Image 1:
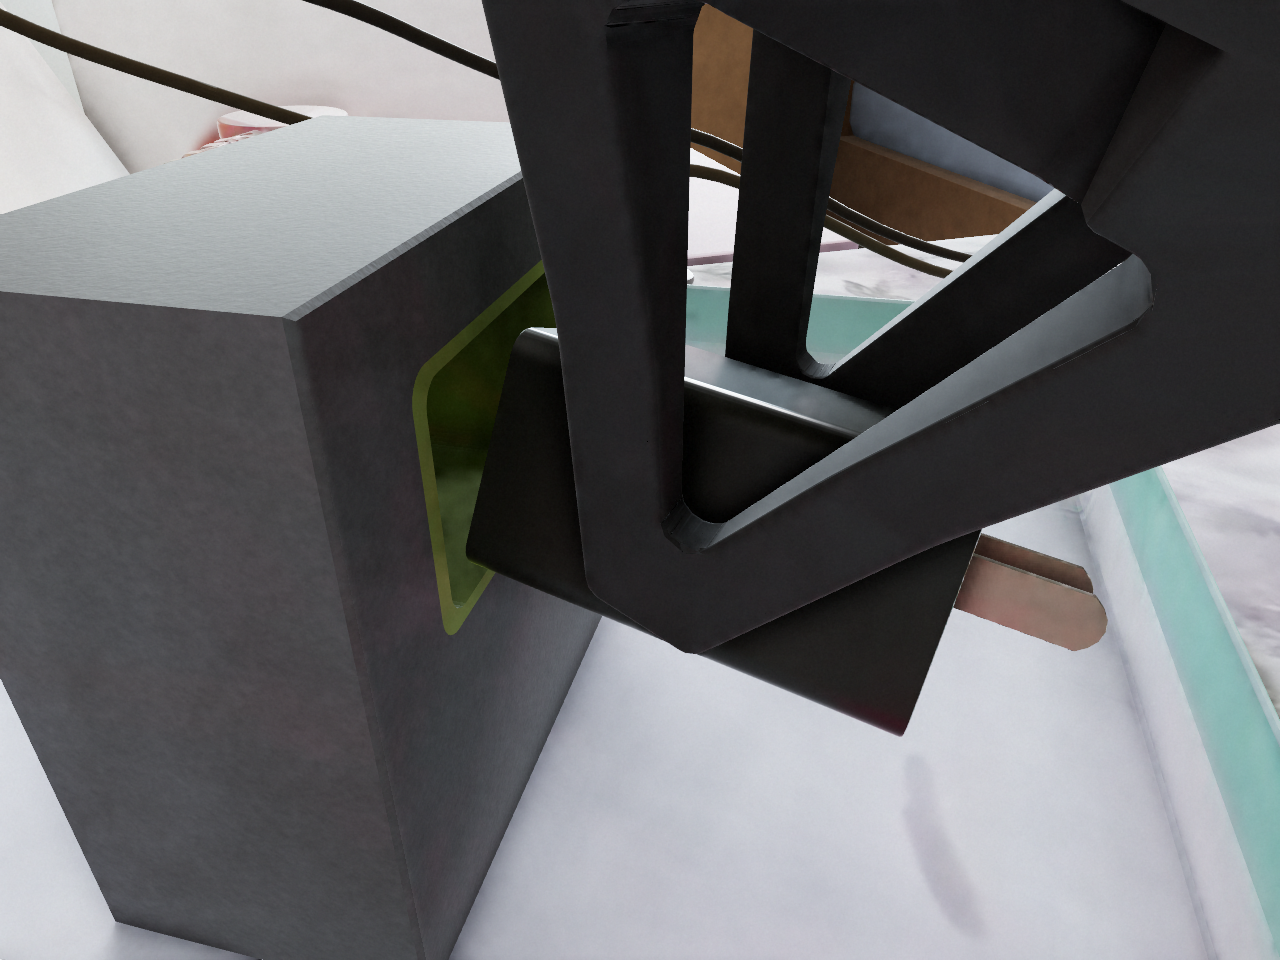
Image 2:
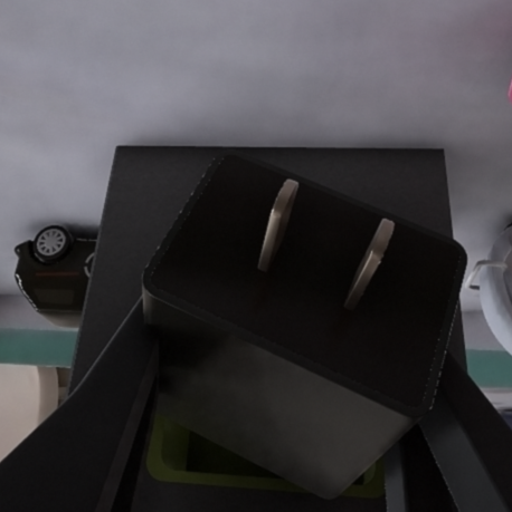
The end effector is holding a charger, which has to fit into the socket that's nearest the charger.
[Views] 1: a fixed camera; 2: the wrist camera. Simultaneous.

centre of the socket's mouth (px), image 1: (509, 425)
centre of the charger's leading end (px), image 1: (561, 432)
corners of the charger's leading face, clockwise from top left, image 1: (513, 325), (642, 329), (594, 506), (457, 566)
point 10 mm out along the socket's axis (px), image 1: (581, 434)
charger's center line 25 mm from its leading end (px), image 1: (739, 494)
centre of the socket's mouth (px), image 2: (269, 396)
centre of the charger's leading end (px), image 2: (265, 387)
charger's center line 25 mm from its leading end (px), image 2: (283, 339)
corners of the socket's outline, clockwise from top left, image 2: (177, 319), (370, 328), (375, 486), (158, 469)
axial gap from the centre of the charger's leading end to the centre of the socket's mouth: 7 mm
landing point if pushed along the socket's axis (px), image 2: (267, 394)
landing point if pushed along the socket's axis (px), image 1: (510, 426)
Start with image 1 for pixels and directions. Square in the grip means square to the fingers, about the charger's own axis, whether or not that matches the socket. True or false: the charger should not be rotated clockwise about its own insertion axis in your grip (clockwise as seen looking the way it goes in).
True
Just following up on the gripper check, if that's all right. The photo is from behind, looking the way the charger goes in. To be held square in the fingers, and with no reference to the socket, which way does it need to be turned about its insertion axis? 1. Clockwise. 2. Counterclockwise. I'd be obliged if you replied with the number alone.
2
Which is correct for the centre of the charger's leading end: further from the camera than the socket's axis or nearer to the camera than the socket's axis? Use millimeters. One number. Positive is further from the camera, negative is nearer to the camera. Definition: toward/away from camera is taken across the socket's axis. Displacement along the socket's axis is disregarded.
1
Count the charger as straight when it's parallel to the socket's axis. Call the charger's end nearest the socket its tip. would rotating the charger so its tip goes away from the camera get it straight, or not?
no
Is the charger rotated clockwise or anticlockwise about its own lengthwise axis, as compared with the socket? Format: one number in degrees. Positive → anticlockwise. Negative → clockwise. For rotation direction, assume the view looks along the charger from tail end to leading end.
-20.0
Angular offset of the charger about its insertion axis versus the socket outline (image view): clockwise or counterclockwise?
clockwise
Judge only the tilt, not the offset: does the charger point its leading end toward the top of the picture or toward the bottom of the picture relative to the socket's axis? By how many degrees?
11.9° up
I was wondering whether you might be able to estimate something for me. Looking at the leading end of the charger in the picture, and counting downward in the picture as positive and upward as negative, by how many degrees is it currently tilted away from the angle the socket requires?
-11.9°
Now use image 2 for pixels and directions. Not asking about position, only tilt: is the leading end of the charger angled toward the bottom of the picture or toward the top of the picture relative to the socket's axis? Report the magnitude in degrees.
7.2° down
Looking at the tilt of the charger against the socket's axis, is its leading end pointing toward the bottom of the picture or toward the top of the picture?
down
